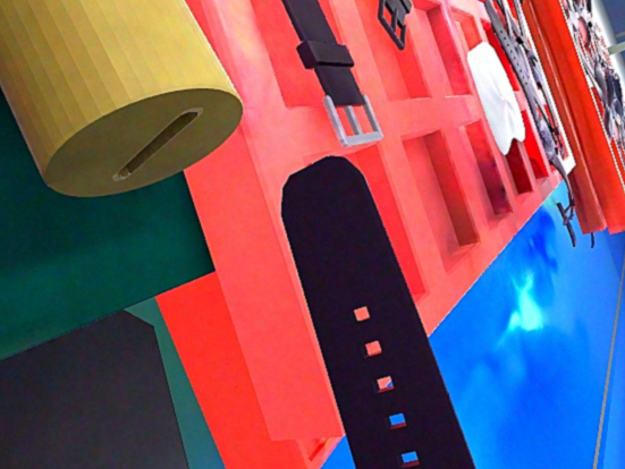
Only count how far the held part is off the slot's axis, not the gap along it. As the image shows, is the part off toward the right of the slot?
Yes

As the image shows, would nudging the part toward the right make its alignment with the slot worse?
Yes

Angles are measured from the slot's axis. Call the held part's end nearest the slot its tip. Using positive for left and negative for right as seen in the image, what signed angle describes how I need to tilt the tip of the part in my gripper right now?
11°

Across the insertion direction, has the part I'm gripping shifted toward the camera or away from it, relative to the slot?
It has shifted away from the camera.

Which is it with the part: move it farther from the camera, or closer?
Move it closer to the camera, 2.0 mm.
